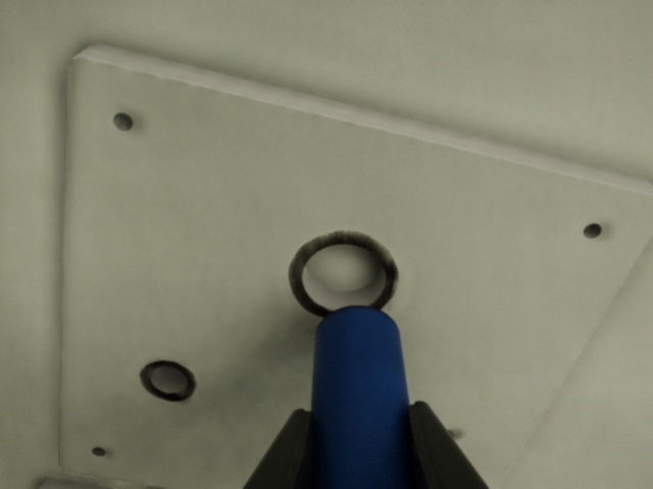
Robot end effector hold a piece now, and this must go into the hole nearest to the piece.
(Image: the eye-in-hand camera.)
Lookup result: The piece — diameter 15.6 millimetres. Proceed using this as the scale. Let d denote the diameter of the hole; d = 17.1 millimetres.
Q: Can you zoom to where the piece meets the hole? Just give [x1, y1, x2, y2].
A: [150, 109, 530, 489]
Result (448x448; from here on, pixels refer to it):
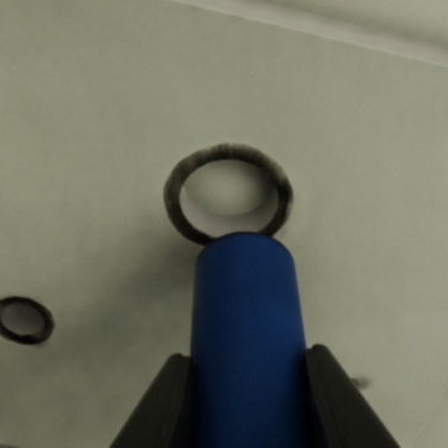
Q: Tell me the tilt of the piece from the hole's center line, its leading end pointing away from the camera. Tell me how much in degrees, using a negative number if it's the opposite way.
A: 1
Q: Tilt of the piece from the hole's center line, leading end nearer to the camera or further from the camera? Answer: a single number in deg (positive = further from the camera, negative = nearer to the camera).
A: 1
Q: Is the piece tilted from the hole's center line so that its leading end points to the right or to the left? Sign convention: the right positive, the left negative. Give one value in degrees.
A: -1
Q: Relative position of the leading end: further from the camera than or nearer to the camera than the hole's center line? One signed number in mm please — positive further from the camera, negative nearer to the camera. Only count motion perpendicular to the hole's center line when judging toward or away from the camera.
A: 1.5
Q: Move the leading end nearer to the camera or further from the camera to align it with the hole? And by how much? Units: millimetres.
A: 1.5 mm nearer
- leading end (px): (244, 270)
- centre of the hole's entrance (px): (228, 201)
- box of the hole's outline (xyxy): [179, 159, 278, 241]
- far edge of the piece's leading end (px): (244, 308)
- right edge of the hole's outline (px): (279, 201)
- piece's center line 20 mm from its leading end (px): (248, 367)
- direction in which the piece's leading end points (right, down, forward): [0.01, -0.51, 0.86]
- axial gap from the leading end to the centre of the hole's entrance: 16.4 mm
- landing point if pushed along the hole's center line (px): (242, 208)
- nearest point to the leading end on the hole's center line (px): (228, 262)
